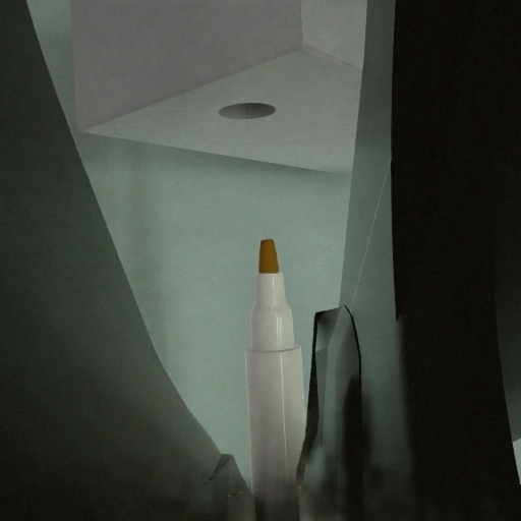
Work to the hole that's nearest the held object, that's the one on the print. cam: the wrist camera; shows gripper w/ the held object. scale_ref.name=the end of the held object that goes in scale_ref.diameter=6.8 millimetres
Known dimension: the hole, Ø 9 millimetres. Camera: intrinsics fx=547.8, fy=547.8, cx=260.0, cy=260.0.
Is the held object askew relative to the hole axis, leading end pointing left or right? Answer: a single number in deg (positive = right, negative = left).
0
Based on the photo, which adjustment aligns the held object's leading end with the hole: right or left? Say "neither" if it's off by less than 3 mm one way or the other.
neither
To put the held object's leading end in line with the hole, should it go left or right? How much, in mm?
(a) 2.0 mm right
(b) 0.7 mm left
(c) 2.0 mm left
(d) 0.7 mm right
c
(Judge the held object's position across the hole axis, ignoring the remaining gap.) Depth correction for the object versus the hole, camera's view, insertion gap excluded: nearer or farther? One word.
nearer
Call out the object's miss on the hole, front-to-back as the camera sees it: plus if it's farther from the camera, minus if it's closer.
+2.6 mm
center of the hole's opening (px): x=247, y=111
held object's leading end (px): x=267, y=239
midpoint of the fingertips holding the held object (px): x=280, y=480
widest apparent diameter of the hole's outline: 58 px
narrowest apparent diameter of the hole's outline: 16 px
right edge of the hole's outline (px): x=276, y=109
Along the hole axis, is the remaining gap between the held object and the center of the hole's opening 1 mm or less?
no
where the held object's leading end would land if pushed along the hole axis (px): x=260, y=115
